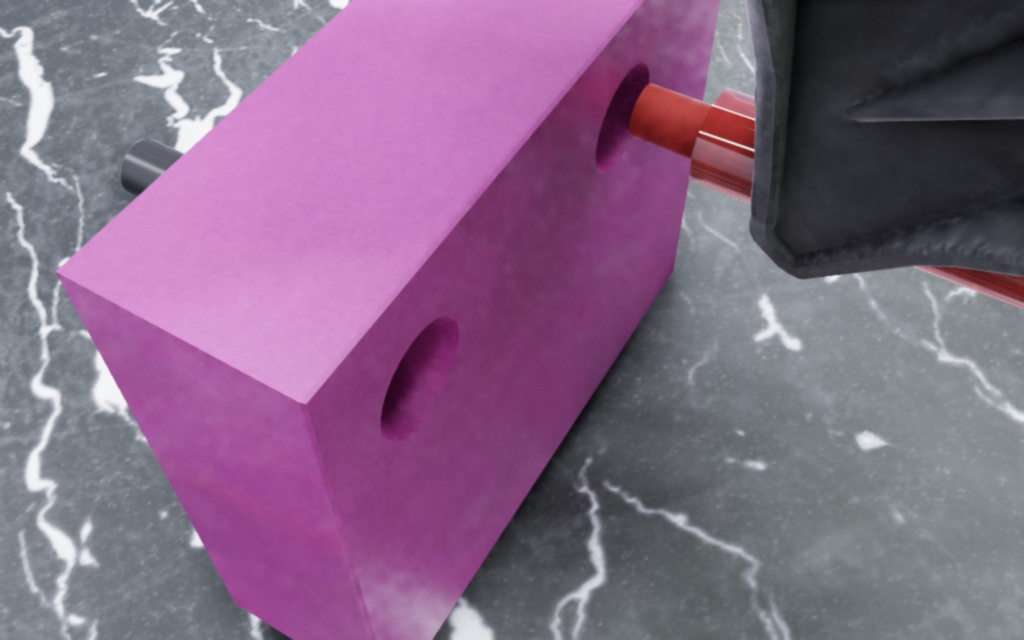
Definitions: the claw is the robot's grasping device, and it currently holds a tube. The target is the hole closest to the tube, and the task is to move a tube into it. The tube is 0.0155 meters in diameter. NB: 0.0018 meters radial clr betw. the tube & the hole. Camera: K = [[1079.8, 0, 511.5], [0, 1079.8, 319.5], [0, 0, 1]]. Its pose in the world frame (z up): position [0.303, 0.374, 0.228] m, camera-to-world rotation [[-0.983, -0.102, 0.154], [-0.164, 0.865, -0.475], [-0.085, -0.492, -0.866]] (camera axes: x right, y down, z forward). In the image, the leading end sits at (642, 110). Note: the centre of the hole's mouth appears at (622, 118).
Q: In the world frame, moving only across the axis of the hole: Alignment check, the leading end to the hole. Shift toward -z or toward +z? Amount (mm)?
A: 4 mm -z
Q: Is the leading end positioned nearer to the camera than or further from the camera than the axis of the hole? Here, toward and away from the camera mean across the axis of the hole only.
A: Nearer
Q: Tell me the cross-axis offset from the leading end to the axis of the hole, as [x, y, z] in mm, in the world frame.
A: [0.0, 0.1, -3.9]
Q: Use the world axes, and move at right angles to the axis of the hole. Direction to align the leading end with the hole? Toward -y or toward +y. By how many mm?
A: 0 mm
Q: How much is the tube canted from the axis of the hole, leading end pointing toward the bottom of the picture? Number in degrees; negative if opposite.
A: 0.6
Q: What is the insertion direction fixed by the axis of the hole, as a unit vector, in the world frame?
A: [0.93, -0.36, 0.00]
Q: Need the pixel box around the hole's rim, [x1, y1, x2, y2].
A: [595, 62, 649, 173]
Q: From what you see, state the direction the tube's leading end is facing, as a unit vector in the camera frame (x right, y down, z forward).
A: [-0.86, -0.40, 0.33]
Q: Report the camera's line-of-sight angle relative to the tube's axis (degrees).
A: 72.6
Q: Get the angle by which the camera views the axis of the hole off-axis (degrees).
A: 72.9
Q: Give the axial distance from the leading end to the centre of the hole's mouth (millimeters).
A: 3
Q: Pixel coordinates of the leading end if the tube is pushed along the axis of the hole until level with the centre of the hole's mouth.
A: (623, 103)
